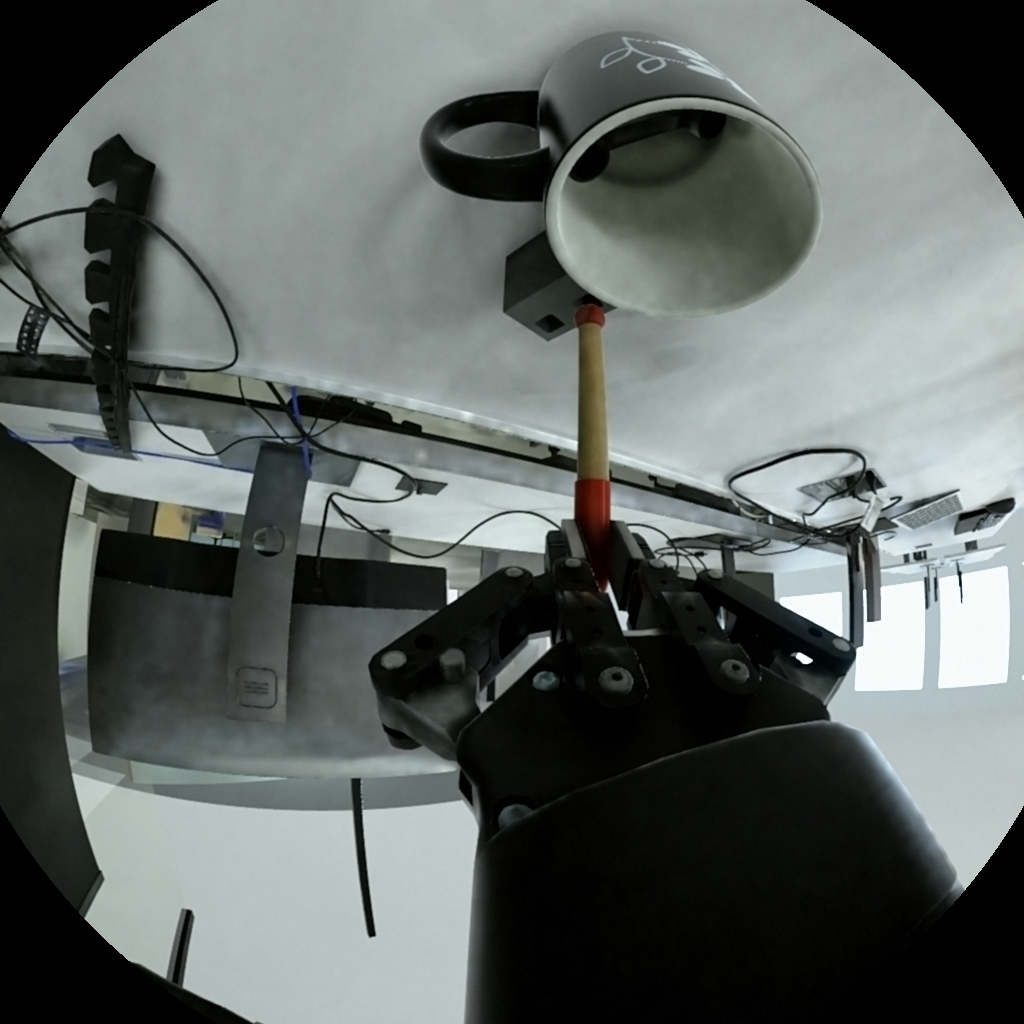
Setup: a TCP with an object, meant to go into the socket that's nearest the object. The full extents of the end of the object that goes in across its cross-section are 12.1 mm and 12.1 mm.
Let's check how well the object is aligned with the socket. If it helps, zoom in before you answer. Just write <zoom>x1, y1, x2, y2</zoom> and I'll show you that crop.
<zoom>490, 240, 640, 390</zoom>
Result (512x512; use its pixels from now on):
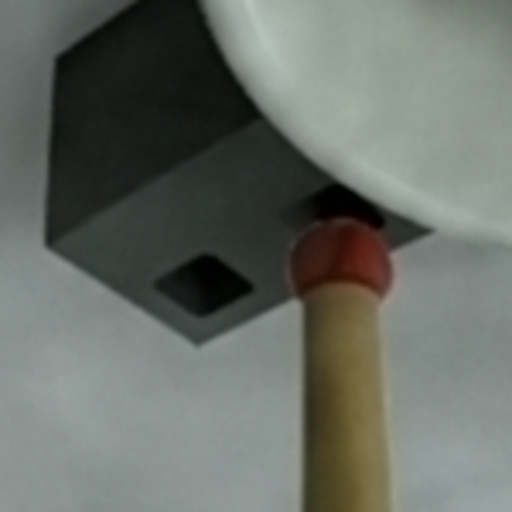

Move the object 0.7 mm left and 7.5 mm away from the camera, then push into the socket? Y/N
No. Tilt the object's back end 2° right and 7° towards the camera, pivoting on its leading end. Then make that move, and push it straight in.

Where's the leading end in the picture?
(339, 233)

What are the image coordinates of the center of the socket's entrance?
(332, 219)

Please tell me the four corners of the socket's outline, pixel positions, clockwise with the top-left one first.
(273, 214), (341, 178), (391, 223), (324, 256)

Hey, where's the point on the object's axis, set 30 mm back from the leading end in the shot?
(346, 414)

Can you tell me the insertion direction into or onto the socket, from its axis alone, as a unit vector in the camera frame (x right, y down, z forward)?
[0.03, -0.97, 0.23]

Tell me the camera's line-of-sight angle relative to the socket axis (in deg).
47°

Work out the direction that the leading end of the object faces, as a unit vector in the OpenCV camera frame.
[0.04, -0.99, 0.10]

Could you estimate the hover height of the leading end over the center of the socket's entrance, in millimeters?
10.0 mm

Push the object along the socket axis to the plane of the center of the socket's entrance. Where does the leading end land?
(334, 185)

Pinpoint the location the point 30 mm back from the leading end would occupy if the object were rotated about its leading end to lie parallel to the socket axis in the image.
(354, 399)

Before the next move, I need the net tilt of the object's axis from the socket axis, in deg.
8°
